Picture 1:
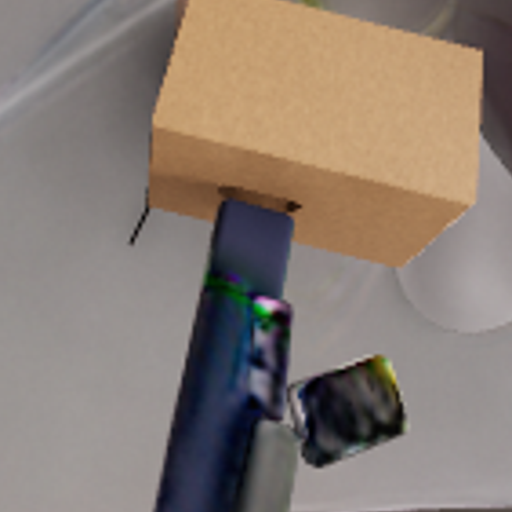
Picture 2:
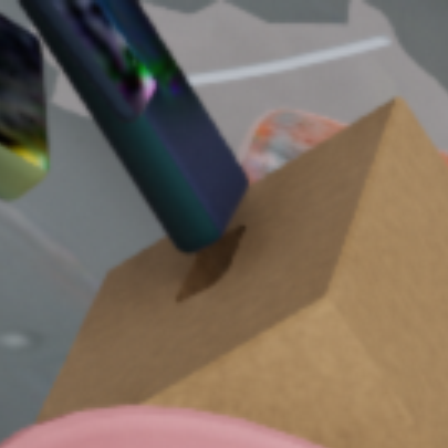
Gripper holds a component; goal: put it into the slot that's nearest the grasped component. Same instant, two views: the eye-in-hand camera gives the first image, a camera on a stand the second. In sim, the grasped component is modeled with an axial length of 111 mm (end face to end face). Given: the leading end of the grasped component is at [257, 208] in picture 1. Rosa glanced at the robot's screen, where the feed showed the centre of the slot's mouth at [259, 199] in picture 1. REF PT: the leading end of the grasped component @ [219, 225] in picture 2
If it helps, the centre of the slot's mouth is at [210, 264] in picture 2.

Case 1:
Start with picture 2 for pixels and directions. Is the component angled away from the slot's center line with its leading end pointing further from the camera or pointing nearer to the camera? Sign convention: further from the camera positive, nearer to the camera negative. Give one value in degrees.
1
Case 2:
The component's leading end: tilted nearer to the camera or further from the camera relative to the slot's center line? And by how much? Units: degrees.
1 degree further
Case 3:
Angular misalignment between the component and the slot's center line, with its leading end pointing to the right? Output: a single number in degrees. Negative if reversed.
-3
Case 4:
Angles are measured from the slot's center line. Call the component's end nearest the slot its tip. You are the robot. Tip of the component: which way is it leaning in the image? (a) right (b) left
b
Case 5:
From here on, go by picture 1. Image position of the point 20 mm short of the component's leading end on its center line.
[234, 319]
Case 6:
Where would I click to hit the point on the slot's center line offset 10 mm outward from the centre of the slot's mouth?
[249, 251]
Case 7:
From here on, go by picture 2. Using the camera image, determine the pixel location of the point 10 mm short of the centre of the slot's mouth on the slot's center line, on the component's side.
[155, 186]
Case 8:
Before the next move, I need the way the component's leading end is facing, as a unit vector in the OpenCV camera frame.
[0.52, 0.76, 0.39]
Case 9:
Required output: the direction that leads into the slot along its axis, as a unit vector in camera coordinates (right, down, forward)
[0.56, 0.74, 0.37]
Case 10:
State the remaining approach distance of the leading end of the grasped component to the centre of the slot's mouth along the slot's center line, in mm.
3.0 mm
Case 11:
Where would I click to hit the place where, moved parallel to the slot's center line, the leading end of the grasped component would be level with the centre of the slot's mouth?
[236, 248]
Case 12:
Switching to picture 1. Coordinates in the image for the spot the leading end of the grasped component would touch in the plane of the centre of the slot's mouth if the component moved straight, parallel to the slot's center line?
[260, 193]
